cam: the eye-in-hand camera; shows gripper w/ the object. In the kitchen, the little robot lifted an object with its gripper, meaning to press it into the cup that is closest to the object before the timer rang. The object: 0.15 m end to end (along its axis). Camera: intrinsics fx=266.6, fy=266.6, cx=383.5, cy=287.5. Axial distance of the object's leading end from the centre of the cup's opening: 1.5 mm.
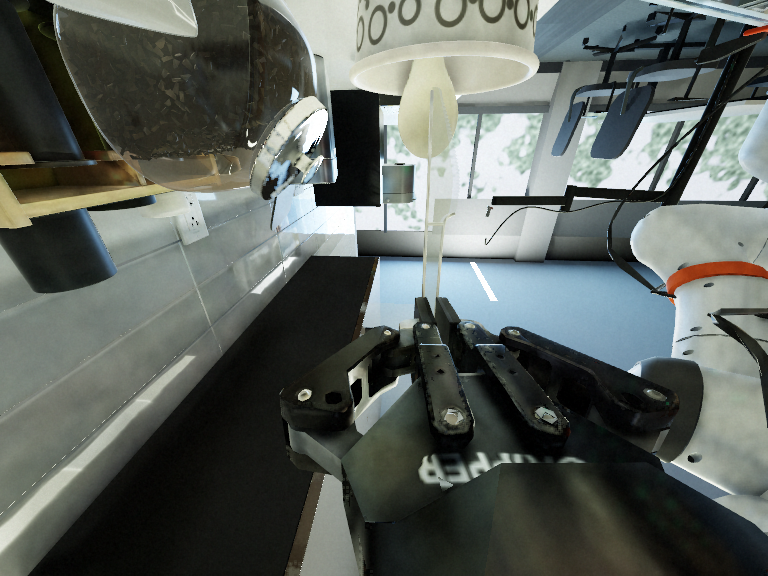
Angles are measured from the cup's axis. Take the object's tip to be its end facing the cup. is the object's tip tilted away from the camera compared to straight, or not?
yes
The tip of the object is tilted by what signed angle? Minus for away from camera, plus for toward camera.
-12°
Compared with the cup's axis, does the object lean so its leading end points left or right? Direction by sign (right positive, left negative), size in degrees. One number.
-1
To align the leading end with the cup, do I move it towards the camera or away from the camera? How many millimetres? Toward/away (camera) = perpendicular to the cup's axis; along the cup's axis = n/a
Can't tell exactly from this view: somewhere between 11.0 mm towards and 0.0 mm. A closer look or another angle would help.
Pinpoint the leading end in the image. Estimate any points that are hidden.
(437, 87)
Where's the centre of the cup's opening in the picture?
(437, 81)
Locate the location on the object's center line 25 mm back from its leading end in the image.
(434, 140)
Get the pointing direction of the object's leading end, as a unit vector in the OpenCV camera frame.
[0.01, -0.96, -0.26]
